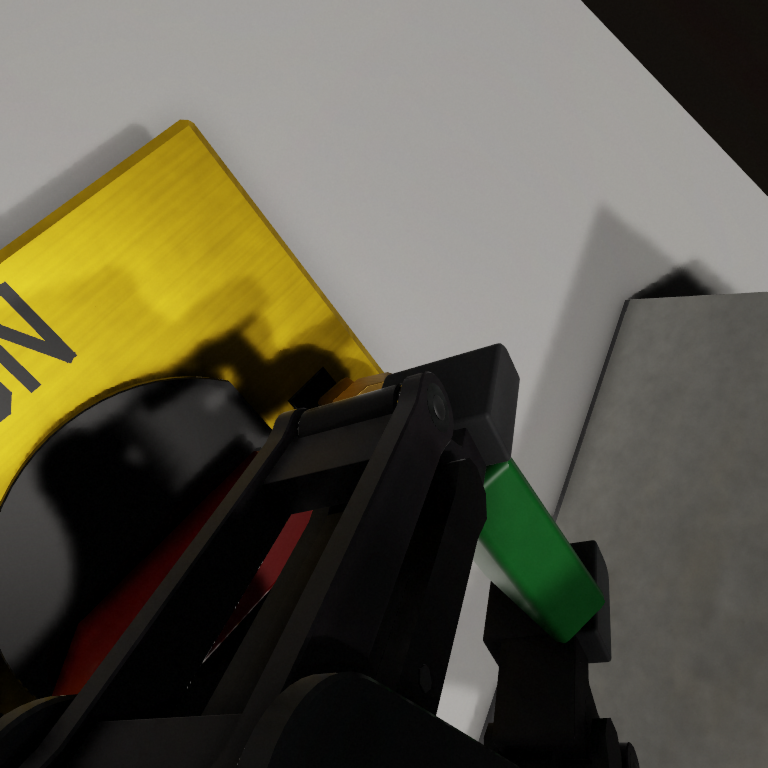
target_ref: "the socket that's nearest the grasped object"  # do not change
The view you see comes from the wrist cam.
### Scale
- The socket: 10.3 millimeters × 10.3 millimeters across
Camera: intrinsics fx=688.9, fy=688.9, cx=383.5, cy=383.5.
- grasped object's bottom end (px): [338, 399]
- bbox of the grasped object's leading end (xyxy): [315, 376, 360, 422]
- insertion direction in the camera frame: [-0.50, -0.06, 0.86]
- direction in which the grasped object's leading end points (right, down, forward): [-0.42, -0.27, 0.87]
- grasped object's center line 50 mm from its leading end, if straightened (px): [470, 423]
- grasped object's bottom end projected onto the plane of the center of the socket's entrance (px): [330, 398]
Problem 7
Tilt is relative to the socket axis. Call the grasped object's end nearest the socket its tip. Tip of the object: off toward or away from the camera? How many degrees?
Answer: Away, 2°
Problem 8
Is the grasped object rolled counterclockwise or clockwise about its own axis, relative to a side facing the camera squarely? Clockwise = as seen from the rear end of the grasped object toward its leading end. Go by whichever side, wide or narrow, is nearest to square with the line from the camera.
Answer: clockwise
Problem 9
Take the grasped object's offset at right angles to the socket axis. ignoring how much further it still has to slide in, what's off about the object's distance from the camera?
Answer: it's too far
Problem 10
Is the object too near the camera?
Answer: No
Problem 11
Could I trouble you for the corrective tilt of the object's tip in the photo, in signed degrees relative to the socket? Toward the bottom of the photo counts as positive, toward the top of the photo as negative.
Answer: +13°
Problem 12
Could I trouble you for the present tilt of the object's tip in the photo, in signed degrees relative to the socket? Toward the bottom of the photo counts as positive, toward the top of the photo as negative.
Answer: -13°
